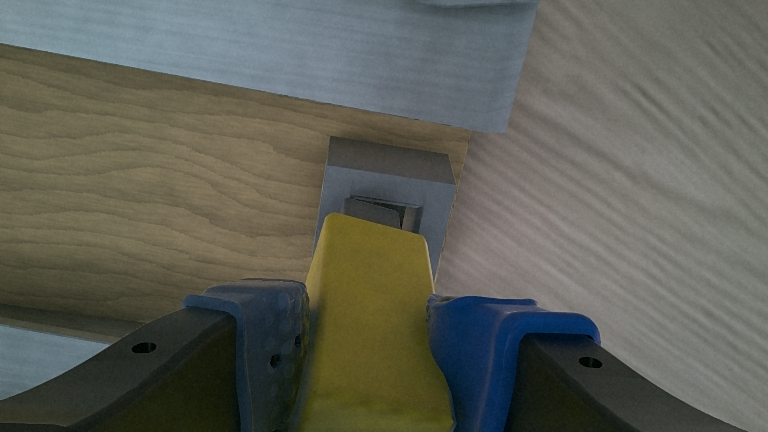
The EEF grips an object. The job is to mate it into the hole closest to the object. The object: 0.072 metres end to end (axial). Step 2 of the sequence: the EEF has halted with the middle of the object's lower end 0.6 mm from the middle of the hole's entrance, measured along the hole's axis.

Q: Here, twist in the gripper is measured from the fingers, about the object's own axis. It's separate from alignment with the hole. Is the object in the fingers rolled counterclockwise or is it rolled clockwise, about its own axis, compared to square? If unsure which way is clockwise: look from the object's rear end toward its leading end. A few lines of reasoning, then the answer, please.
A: Across its leading end, its midline runs from (339, 216) to (387, 229)
Square in the fingers, that would run from (338, 222) to (388, 223)
So it's rolled about 14° clockwise
Final answer: Clockwise

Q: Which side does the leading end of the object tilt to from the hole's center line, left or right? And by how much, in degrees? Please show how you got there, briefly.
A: Leading end at (363, 223)
50 mm back along its center line: (364, 363)
If it were straight, that would be at (362, 363)
The difference has a component of 1.6 px right
At about 6.36 px/mm, that's 1.6 / 6.36 = 0.3 mm
Its rear end leans asin(0.3 / 50) = 0° that way
Final answer: 0°

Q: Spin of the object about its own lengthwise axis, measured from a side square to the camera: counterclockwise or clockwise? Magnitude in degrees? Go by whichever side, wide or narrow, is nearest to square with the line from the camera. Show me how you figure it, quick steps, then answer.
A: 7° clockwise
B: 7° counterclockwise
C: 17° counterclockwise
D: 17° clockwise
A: Across its leading end, its midline runs from (339, 216) to (387, 229)
Square to the camera, that would run from (338, 223) to (388, 223)
So it's rolled about 17° clockwise
Final answer: D

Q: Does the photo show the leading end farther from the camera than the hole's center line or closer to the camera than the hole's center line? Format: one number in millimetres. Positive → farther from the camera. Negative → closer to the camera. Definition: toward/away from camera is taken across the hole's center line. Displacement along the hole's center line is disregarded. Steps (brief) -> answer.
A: Leading end at (363, 223), hole at (380, 233)
Gap along the axis ≈ 0.6 mm
Pushed straight in, it lands at (363, 221)
Its miss has a component of 11.9 px closer to the camera
Scale that way ≈ 4.12 px/mm
Offset = 11.9 / 4.12 = 2.9 mm
Final answer: -2.9

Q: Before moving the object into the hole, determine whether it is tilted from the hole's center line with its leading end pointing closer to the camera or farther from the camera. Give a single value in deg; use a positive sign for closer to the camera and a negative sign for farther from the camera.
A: 0

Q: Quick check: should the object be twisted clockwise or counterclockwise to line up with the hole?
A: counterclockwise
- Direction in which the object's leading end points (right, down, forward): [-0.03, -0.43, 0.90]
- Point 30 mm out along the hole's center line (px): (383, 307)
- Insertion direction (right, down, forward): [-0.02, -0.43, 0.90]
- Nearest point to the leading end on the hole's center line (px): (381, 234)
